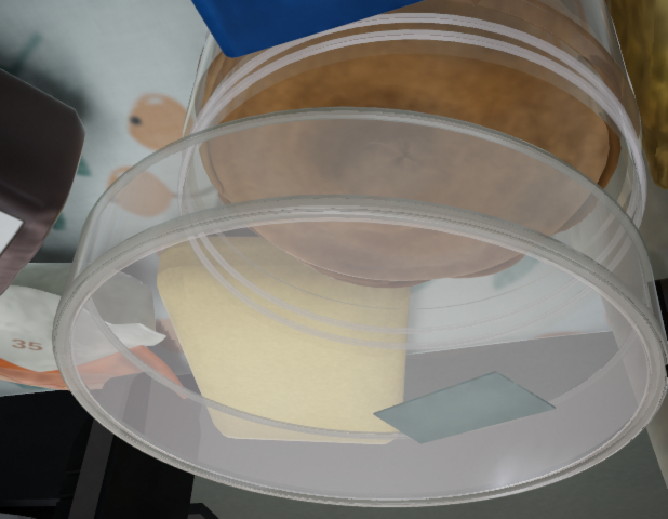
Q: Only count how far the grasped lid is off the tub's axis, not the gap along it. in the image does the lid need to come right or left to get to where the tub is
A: right
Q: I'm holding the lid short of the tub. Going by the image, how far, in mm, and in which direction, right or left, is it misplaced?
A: 7.3 mm, left
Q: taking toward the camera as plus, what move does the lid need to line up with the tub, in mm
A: -7.2 mm
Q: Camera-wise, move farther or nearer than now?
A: Farther
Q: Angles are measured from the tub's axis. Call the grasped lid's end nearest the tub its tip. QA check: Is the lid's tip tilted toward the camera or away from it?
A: The tip is tilted 2° toward the camera.
